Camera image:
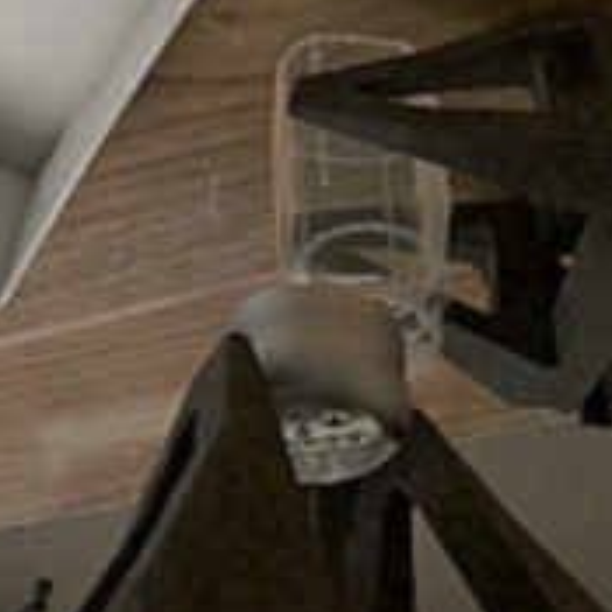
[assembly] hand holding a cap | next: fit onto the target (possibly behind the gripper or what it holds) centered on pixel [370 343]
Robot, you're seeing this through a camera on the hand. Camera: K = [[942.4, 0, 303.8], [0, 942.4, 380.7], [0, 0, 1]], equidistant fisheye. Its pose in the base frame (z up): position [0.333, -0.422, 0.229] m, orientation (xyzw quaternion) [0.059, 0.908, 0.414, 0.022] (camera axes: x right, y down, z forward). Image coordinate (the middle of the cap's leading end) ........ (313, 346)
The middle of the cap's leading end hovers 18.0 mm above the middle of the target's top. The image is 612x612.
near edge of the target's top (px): (369, 290)
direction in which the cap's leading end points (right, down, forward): [0.04, -0.79, 0.62]
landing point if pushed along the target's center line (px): (311, 277)
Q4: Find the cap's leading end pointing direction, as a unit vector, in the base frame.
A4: [-0.05, -0.04, -1.00]
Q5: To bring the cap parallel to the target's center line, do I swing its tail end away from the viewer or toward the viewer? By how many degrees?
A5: toward, 3°
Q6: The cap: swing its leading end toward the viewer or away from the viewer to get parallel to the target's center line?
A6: away
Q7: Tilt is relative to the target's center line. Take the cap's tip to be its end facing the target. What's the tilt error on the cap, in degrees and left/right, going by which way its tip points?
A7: 3° right
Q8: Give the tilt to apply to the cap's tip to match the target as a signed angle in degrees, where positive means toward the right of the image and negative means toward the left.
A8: -3°
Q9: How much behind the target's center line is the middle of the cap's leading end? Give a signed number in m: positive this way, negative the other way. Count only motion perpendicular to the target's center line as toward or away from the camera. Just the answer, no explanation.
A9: -0.0194
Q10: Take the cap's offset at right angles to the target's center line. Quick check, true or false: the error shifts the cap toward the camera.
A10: True
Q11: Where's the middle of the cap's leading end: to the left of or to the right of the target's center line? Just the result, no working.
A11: left
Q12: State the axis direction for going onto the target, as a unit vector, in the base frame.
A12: [0.00, 0.00, -1.00]
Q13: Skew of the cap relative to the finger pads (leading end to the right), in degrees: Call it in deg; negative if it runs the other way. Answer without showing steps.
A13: 0
